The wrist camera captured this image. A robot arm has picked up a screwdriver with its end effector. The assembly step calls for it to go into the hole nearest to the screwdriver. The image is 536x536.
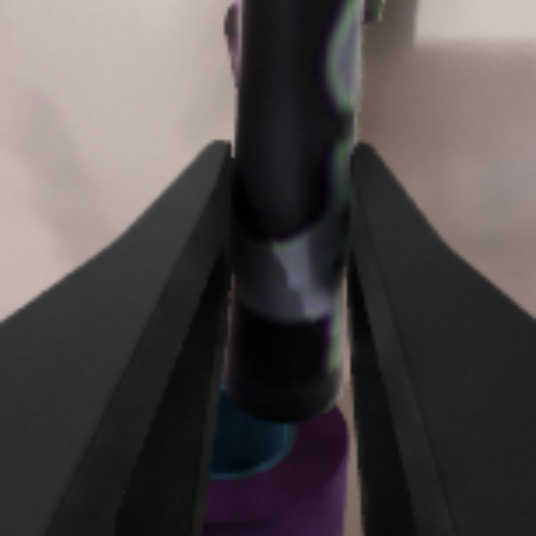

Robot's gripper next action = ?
Tilt the screwdriver's tail end 9° away from the camera, pivoting on its leading end. Move the screwdriver 8.8 mm left and 0.9 mm away from the camera. Then push it straight in.
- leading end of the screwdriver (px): (284, 384)
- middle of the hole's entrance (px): (224, 428)
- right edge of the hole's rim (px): (288, 429)
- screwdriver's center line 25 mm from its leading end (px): (290, 241)
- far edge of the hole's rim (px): (228, 389)
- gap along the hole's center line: 8.3 mm
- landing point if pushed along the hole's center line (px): (281, 433)
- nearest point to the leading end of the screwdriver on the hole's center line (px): (226, 378)
